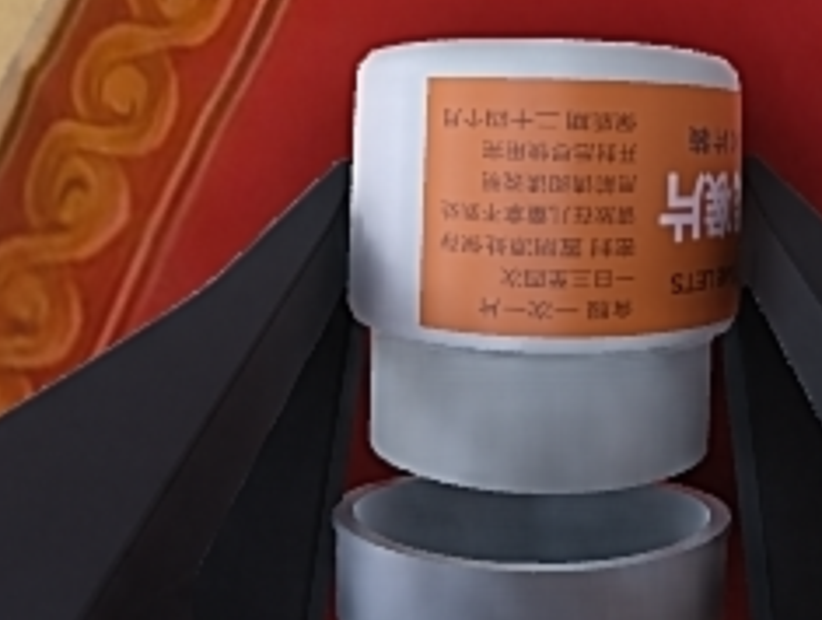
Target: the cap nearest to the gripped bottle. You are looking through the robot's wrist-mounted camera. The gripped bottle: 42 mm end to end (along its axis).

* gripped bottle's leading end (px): (538, 441)
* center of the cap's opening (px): (532, 511)
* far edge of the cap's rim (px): (533, 472)
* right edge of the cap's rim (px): (709, 508)
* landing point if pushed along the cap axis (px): (537, 510)
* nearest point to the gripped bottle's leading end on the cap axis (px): (533, 442)
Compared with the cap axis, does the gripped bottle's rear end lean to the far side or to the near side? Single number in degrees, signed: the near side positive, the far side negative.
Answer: 4
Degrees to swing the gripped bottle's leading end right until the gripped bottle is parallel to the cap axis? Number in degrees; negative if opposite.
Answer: 1
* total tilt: 4°
